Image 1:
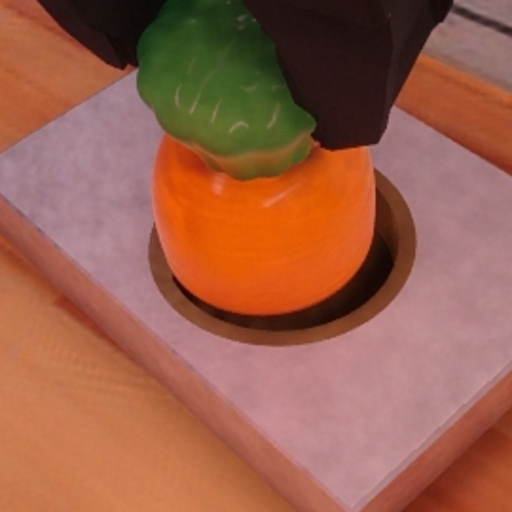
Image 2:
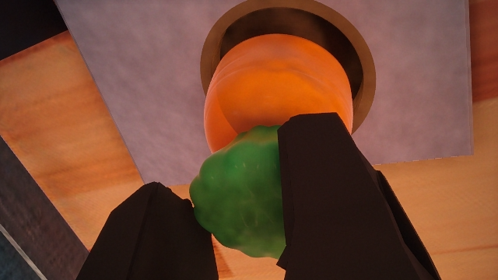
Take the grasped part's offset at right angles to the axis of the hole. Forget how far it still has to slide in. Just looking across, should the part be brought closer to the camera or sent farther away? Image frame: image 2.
closer
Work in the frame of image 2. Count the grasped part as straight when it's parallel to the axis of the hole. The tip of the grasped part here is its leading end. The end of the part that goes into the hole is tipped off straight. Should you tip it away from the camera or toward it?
away
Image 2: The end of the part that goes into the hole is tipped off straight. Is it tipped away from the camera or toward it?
toward
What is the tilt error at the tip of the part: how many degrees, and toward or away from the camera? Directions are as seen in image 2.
4° toward the camera
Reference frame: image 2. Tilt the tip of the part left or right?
Right
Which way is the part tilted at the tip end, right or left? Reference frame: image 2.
Left
